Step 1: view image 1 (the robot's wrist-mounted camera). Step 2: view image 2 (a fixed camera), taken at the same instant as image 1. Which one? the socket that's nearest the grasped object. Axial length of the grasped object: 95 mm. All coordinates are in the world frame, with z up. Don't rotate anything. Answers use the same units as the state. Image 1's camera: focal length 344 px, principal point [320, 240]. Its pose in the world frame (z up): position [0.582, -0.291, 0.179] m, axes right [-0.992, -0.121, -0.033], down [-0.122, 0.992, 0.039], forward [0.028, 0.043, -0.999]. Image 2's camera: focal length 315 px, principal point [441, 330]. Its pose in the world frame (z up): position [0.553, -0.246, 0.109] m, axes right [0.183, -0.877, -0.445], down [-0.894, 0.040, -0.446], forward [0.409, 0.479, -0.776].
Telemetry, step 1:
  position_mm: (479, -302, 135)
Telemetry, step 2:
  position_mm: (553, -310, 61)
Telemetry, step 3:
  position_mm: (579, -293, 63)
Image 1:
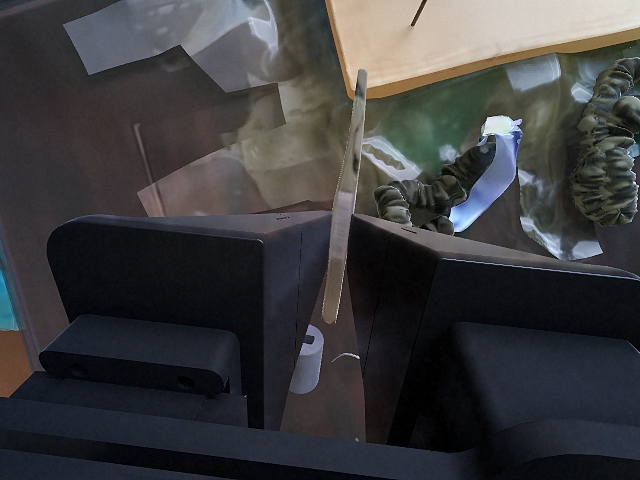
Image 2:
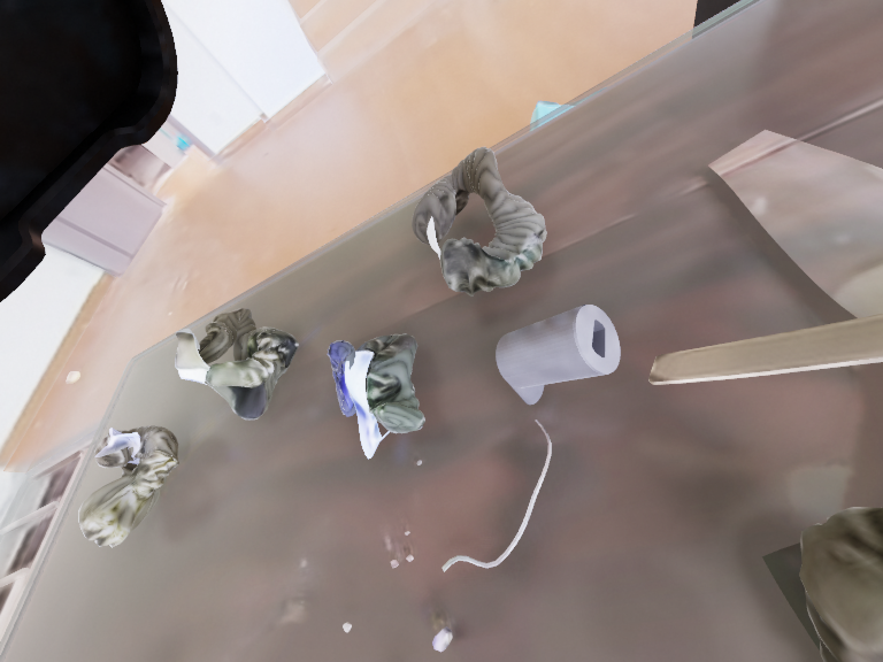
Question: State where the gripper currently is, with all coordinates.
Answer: (579, -293, 63)
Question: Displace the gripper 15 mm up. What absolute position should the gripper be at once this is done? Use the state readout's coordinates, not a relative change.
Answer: (579, -293, 78)
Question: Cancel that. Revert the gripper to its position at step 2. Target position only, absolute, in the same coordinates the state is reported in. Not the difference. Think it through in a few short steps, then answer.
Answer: Now at (579, -293, 63)
Move by (-26, -17, -2)
x: 579 - 26 = 553
y: -293 - 17 = -310
z: 63 - 2 = 61
Answer: (553, -310, 61)
